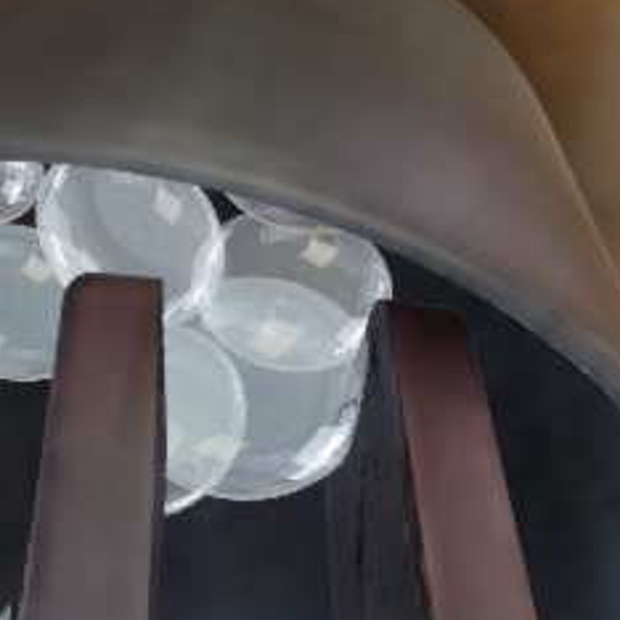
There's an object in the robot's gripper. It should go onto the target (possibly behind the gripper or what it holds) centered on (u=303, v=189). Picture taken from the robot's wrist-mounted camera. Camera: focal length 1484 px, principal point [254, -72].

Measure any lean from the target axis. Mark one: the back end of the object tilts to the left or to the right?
right
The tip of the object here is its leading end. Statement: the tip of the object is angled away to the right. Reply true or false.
false
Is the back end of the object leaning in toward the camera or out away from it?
toward
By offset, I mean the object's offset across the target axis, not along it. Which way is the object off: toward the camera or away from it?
Away from the camera, 1 mm.
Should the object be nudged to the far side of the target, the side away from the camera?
No
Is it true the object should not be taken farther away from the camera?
Yes
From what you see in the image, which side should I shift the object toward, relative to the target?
The right
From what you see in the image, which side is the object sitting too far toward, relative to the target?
The left
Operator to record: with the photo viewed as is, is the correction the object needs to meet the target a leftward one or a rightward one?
Rightward
